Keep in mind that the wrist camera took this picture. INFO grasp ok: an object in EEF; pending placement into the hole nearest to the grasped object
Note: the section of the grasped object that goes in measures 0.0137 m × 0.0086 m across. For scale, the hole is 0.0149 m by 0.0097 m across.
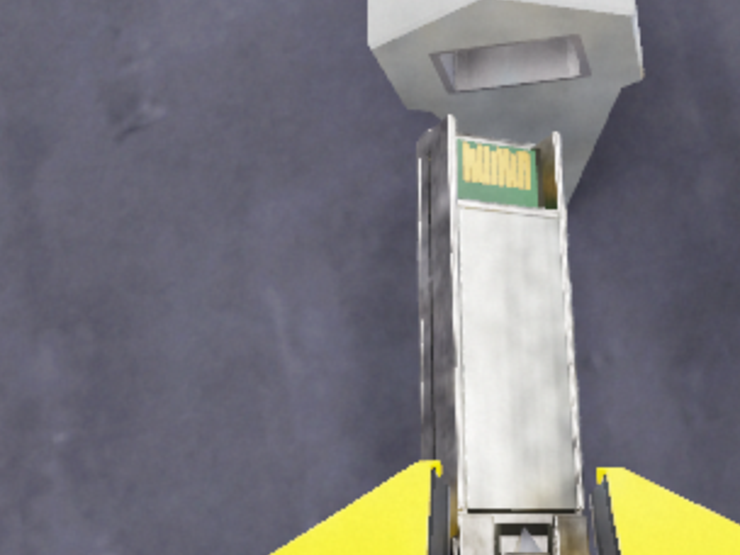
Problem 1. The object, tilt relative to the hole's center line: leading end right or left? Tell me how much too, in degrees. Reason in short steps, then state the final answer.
Leading end at (488, 131)
30 mm back along its center line: (499, 413)
If it were straight, that would be at (504, 412)
The difference has a component of 4.6 px left
At about 10.21 px/mm, that's 4.6 / 10.21 = 0.5 mm
Its back end leans asin(0.5 / 30) = 1° that way, so its leading end points right
So: right, 1°
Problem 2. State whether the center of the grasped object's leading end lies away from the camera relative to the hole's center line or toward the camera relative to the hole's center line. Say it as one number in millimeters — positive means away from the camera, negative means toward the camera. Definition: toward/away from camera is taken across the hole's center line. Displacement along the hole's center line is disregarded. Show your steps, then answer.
Leading end at (488, 131), hole at (511, 65)
Gap along the axis ≈ 8.1 mm
Pushed straight in, it lands at (484, 64)
Its miss has a component of 2.8 px toward the camera
Scale that way ≈ 3.97 px/mm
Offset = 2.8 / 3.97 = 0.7 mm
So: -0.7
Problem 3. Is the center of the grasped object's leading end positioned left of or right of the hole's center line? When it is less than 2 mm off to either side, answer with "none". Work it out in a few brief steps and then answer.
Leading end at (488, 131), hole at (511, 65)
Gap along the axis ≈ 8.1 mm
Pushed straight in, it lands at (484, 64)
Its miss has a component of 27.1 px left
Scale that way ≈ 9.0 px/mm
Offset = 27.1 / 9.0 = 3.0 mm
So: left
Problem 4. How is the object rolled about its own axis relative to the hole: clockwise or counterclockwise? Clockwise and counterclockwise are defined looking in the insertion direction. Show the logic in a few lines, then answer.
Across its leading end, its midline runs from (430, 122) to (543, 139)
Matched to the hole, that would run from (426, 137) to (551, 124)
So it's rolled about 37° clockwise
So: clockwise
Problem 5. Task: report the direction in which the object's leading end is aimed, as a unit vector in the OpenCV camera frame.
[-0.04, -0.91, 0.42]
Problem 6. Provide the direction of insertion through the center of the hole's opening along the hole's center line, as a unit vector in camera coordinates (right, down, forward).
[-0.06, -0.90, 0.42]
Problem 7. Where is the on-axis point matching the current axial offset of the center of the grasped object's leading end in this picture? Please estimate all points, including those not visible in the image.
(516, 131)
